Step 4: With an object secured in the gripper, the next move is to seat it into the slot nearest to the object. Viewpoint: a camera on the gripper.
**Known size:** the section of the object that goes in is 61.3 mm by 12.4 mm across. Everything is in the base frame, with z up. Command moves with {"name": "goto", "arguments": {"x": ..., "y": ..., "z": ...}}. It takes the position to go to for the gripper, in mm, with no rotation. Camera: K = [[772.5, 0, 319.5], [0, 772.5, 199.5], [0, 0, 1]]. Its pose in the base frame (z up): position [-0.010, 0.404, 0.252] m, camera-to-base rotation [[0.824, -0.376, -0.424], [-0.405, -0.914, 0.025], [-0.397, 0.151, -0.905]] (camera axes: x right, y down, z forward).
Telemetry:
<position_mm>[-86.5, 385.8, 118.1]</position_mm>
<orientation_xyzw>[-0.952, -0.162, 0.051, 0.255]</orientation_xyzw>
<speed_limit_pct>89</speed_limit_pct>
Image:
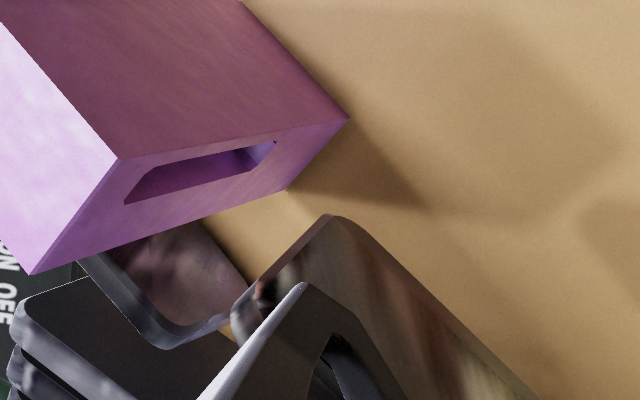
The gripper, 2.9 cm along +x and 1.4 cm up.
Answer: {"name": "goto", "arguments": {"x": -57.5, "y": 385.8, "z": 132.1}}
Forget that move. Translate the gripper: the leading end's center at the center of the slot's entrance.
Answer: {"name": "goto", "arguments": {"x": -109.0, "y": 412.8, "z": 94.5}}
